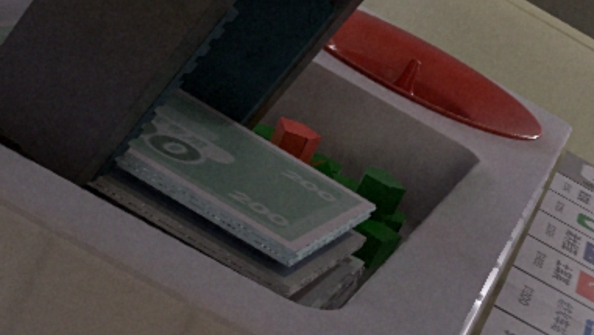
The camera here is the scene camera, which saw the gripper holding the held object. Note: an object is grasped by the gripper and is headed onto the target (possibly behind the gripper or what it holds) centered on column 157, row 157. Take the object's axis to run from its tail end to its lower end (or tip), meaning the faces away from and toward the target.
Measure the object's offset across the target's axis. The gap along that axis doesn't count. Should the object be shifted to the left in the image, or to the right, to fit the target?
It should be shifted to the right.
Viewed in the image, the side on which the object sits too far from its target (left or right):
Left
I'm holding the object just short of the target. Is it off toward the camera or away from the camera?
It's off away from the camera.
